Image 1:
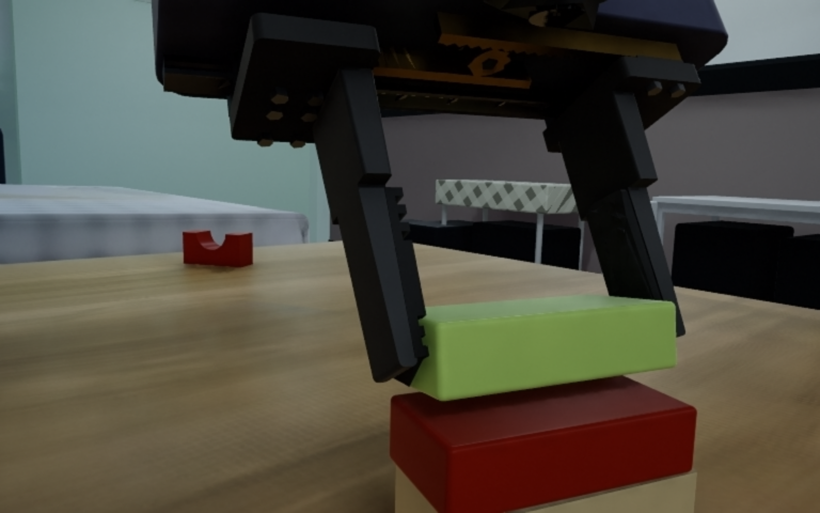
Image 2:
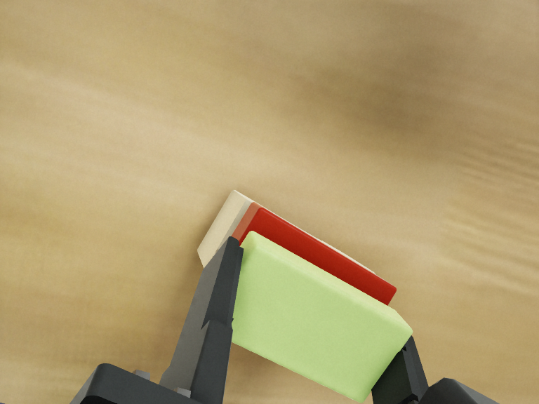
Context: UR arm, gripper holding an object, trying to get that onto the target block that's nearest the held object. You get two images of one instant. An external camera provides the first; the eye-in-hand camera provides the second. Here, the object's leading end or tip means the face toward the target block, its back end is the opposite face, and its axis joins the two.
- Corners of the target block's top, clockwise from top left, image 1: (387, 393), (606, 365), (702, 407), (449, 450)
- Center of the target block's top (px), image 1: (542, 400)
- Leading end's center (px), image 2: (302, 307)
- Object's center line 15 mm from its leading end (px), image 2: (313, 330)
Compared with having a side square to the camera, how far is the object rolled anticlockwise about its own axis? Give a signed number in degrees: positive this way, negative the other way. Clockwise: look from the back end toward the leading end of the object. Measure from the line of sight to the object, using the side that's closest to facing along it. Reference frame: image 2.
32
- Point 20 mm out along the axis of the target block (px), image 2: (332, 308)
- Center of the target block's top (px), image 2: (311, 287)
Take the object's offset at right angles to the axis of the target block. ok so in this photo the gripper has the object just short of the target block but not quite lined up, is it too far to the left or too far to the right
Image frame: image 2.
too far to the left
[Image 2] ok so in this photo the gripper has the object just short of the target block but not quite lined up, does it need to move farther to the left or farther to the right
farther to the right
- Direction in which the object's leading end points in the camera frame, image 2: [-0.17, -0.25, 0.95]
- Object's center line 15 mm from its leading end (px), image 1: (526, 305)
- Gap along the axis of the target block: 4.2 mm
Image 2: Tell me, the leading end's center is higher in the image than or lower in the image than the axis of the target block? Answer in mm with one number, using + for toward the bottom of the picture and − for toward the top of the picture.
5.4
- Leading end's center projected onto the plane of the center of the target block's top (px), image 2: (298, 303)
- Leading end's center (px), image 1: (528, 371)
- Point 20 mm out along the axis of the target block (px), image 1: (547, 310)
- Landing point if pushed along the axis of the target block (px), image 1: (527, 389)
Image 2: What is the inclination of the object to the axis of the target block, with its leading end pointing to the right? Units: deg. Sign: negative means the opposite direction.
4
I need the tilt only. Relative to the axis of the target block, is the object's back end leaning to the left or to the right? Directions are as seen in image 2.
Left
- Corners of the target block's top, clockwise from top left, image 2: (260, 205), (400, 288), (356, 361), (212, 285)
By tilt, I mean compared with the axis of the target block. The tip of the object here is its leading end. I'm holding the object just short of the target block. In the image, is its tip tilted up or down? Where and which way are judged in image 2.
Up
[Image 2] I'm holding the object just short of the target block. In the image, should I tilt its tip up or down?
Down
